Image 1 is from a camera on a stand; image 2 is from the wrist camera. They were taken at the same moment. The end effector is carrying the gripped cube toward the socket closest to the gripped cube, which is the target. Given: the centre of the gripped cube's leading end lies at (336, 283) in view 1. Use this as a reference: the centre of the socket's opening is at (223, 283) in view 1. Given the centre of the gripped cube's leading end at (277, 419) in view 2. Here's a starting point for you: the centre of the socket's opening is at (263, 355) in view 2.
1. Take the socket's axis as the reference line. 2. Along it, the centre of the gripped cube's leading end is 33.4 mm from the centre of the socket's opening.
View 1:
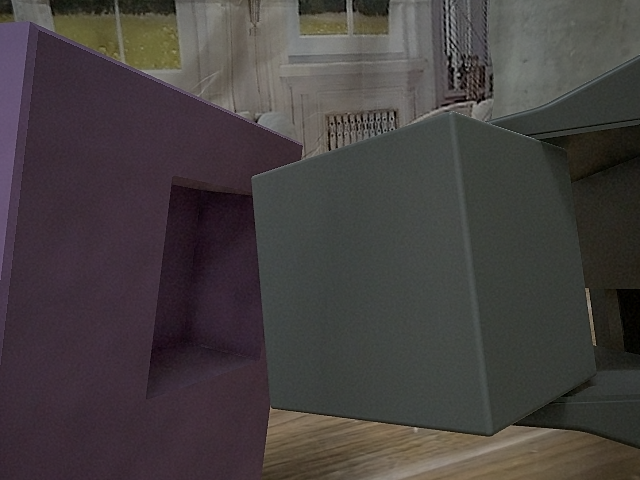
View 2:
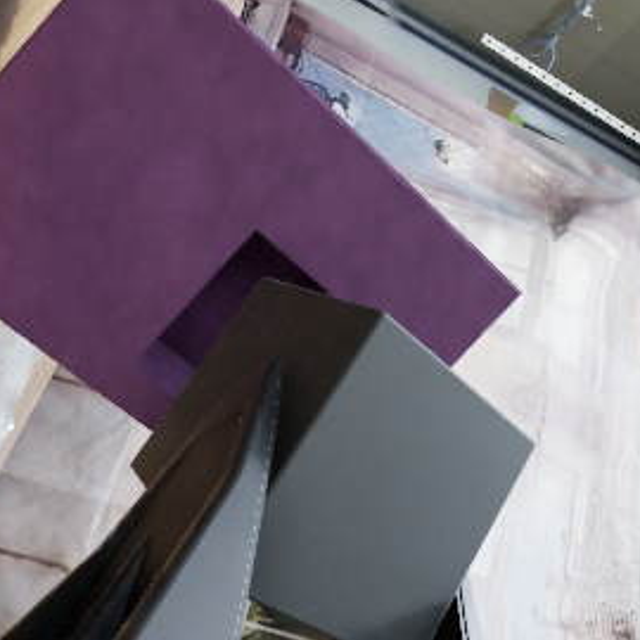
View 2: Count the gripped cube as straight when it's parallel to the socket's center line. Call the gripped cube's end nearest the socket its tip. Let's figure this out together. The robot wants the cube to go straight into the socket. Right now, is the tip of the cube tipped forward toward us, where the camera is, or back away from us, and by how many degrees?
Back away from us, 5 degrees.
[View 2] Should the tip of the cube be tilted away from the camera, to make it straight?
No
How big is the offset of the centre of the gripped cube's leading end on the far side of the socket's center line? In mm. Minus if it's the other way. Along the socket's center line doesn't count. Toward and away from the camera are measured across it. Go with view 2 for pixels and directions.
+4.6
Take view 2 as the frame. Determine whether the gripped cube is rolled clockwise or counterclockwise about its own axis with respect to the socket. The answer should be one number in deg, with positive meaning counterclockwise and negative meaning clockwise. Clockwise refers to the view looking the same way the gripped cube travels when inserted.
+2
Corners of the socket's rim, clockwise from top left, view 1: (172, 175), (280, 198), (259, 360), (145, 400)
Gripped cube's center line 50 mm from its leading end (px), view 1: (527, 264)
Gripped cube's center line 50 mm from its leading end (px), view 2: (392, 498)
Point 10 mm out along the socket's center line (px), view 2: (264, 368)
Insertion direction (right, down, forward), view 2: [-0.14, -0.22, 0.97]
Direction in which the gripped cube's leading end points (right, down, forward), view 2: [-0.53, -0.10, 0.84]
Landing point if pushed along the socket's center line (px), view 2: (273, 369)
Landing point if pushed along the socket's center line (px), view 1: (228, 265)
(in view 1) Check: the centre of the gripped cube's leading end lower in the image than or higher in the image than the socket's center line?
Higher
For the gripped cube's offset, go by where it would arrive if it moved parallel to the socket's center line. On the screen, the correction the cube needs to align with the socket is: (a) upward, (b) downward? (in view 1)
(b) downward
